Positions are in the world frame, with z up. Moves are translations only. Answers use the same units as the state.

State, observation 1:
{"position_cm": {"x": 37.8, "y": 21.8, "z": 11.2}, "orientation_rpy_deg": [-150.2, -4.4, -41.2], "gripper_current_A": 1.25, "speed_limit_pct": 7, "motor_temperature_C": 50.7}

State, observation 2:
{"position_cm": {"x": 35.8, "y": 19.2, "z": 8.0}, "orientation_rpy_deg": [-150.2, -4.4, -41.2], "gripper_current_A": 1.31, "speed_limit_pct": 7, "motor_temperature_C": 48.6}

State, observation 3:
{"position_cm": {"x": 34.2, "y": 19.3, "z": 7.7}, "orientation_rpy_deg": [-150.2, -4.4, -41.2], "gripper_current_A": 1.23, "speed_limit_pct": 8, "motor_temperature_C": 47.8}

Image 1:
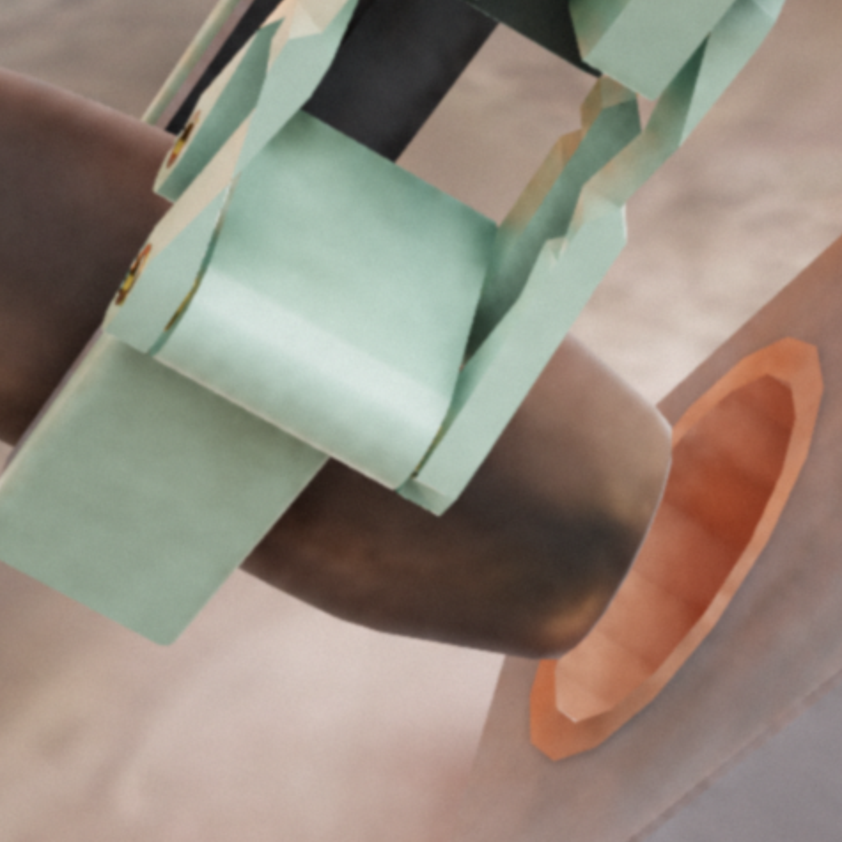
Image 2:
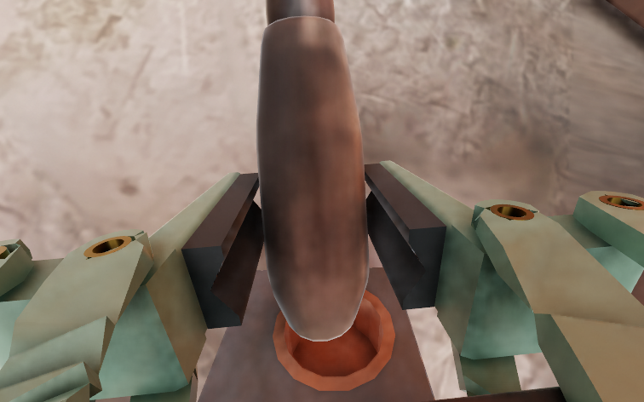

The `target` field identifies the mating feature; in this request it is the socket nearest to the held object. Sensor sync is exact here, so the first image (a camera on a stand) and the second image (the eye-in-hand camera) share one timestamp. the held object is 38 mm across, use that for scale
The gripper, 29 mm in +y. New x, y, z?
{"x": 34.2, "y": 22.2, "z": 7.7}
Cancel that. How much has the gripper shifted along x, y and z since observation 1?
{"x": -3.6, "y": -2.5, "z": -3.5}
